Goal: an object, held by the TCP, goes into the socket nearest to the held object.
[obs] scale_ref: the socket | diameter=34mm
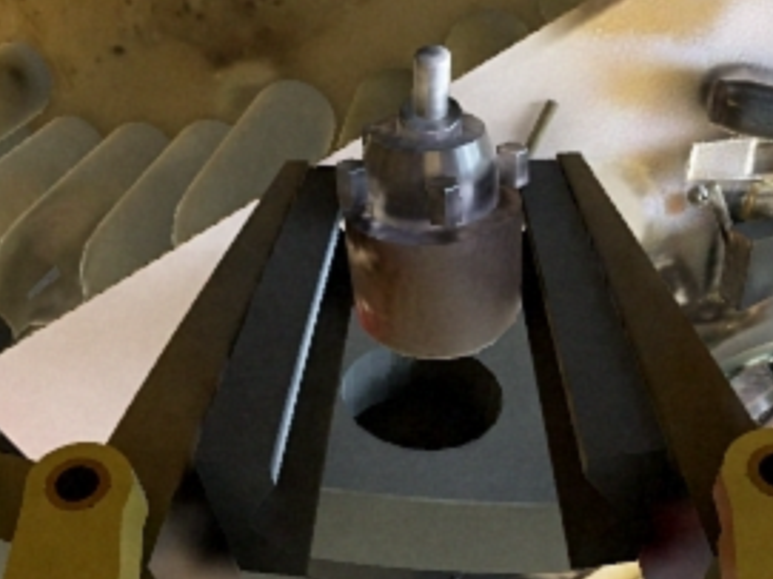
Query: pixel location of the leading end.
(438, 312)
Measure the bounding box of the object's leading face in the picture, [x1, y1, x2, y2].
[360, 269, 517, 363]
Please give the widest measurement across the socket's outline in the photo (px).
163
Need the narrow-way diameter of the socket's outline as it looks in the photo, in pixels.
108
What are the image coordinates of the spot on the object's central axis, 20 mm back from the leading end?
(432, 215)
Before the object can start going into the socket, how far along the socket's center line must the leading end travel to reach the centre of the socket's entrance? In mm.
29.1 mm
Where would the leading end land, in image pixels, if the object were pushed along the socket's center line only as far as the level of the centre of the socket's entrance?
(426, 423)
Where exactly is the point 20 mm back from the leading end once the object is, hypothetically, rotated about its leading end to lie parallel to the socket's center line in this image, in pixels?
(450, 215)
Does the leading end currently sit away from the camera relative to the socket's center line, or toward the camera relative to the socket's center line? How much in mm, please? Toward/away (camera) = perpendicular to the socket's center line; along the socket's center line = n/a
9.4 mm toward
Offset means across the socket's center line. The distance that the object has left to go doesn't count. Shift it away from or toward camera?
Away
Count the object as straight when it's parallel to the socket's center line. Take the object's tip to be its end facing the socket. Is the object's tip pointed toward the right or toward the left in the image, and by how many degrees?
Toward the right, 8°
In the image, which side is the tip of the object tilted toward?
Right
